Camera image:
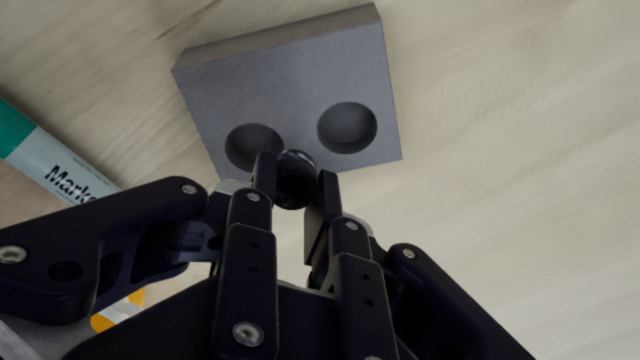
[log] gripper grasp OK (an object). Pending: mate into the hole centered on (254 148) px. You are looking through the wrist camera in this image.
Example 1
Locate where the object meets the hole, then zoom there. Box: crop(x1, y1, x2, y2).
crop(200, 30, 430, 260)
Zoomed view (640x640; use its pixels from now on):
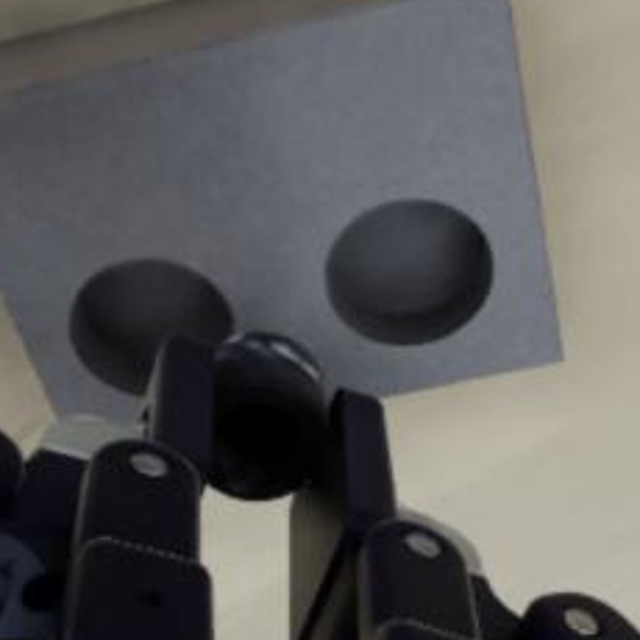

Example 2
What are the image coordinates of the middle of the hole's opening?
[152, 331]

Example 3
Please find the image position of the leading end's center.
[258, 393]

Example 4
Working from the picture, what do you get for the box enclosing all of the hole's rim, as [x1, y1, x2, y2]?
[69, 259, 234, 397]

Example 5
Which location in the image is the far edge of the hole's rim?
[146, 398]

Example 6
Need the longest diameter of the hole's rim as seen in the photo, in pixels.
167

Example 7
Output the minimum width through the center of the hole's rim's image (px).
138

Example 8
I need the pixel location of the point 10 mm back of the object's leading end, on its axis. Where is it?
[257, 423]

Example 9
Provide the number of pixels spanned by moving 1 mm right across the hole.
6.4

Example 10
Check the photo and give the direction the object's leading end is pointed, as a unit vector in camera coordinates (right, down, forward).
[-0.03, -0.45, 0.89]

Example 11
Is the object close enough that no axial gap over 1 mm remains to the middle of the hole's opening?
No

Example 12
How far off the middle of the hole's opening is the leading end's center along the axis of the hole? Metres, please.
0.013 m

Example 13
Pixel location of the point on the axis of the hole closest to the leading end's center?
[143, 377]

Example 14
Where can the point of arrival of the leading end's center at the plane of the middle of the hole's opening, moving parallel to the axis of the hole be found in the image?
[260, 346]

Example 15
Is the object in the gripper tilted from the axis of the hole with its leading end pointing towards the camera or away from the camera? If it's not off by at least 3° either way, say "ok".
Away

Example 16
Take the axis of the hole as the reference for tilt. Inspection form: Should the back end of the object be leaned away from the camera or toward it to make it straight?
The back end should be leaned 9° away from the camera.

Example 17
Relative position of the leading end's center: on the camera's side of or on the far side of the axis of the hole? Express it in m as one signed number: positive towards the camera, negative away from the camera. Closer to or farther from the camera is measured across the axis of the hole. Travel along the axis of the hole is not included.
0.000

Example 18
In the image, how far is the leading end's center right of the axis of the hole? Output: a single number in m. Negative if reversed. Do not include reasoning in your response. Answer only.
0.017

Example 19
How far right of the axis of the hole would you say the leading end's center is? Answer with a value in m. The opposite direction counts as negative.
0.017

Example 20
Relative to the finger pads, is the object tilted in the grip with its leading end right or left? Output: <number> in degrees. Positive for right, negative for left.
0

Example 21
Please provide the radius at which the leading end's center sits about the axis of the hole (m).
0.017
